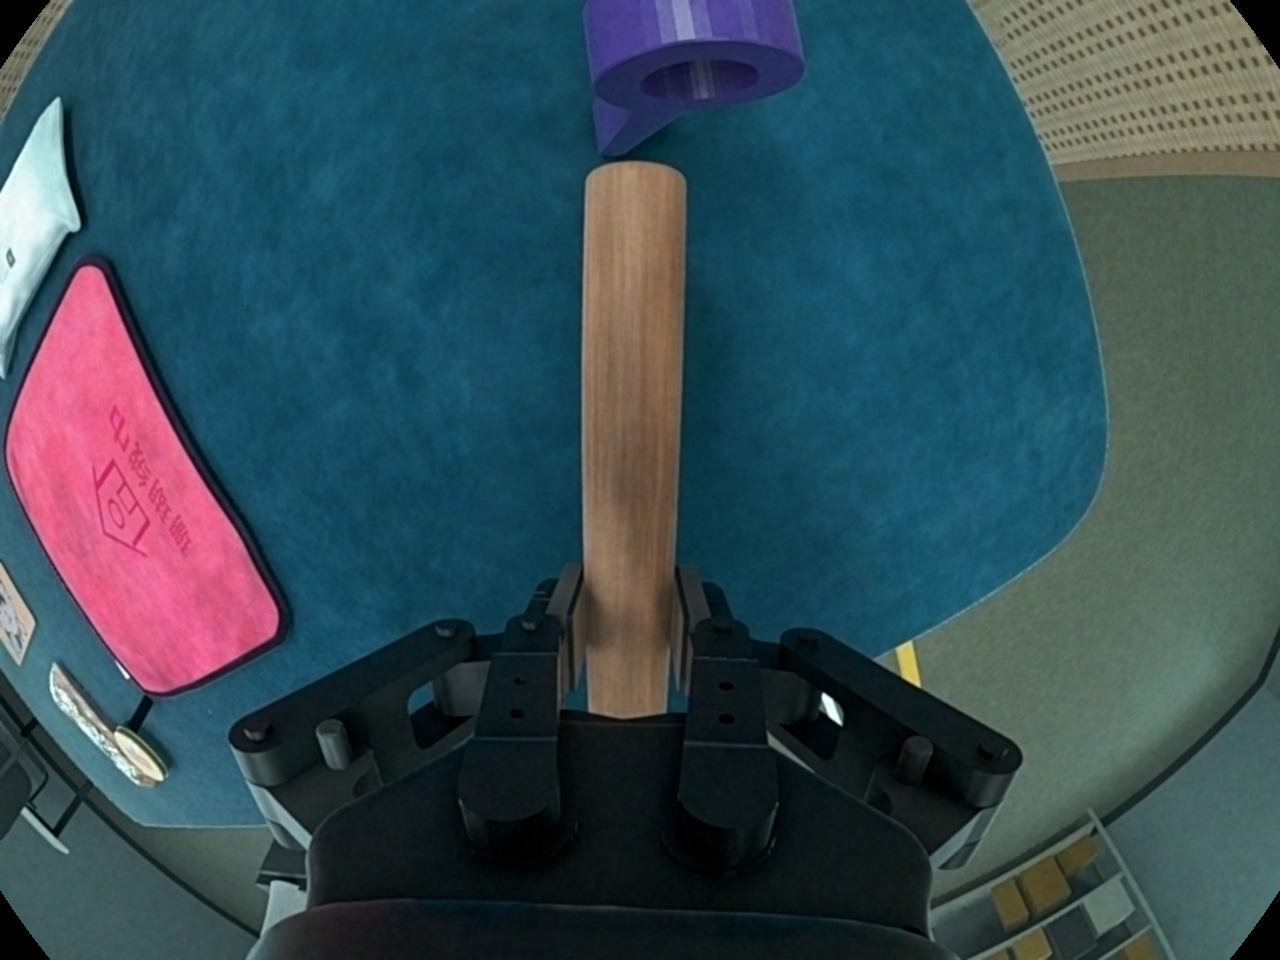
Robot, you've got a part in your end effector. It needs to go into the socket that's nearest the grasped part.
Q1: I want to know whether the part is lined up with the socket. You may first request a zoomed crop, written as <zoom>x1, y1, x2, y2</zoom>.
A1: <zoom>290, 0, 950, 660</zoom>
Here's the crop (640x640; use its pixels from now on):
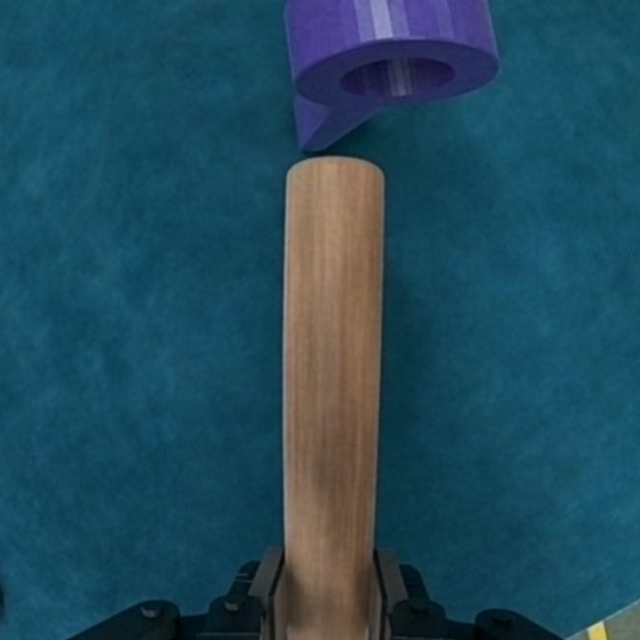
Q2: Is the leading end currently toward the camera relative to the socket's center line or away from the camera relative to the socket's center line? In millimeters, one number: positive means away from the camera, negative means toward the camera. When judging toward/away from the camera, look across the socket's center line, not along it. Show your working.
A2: Leading end at (335, 168), socket at (397, 78)
Gap along the axis ≈ 23.5 mm
Pushed straight in, it lands at (324, 87)
Its miss has a component of 0.2 px away from the camera
Scale that way ≈ 1.23 px/mm
Offset = 0.2 / 1.23 = 0.2 mm
Answer: 0.2
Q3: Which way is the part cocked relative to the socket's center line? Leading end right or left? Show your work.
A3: Leading end at (335, 168)
50 mm back along its center line: (331, 356)
If it were straight, that would be at (358, 352)
The difference has a component of 24.9 px left
At about 3.79 px/mm, that's 24.9 / 3.79 = 6.6 mm
Its back end leans asin(6.6 / 50) = 8° that way, so its leading end points right
Answer: right
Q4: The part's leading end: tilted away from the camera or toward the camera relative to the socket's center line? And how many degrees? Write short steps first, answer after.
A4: If it were straight, the part would be seen about 79° from end-on
It's seen about 72° from end-on
Its back end leans 79 - 72 = 7° toward the camera, so its leading end points away from the camera
Answer: away, 7°
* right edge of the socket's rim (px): (455, 75)
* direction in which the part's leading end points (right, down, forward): [0.02, -0.96, -0.27]
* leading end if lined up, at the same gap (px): (409, 160)
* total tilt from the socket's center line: 11°
